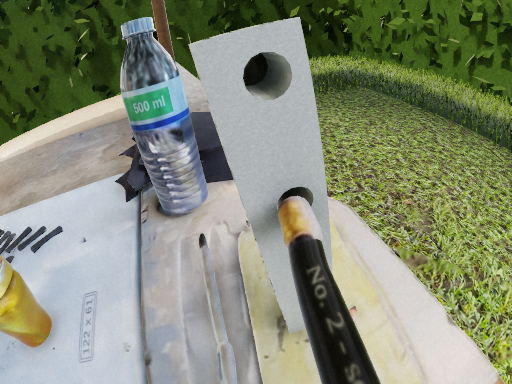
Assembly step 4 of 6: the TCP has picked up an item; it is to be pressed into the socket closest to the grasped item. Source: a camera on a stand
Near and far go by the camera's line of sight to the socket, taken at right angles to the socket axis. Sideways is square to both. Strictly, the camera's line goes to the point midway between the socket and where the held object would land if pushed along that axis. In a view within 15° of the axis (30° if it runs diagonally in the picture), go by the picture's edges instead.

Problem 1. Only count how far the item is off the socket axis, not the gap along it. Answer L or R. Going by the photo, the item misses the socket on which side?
L
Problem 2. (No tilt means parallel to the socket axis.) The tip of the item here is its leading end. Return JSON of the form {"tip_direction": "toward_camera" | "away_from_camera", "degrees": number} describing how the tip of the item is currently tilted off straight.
{"tip_direction": "away_from_camera", "degrees": 11.6}
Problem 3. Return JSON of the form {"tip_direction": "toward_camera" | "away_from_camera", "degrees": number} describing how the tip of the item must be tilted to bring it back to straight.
{"tip_direction": "toward_camera", "degrees": 11.6}
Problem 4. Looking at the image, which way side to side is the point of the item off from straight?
Right
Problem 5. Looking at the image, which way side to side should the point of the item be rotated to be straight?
Left
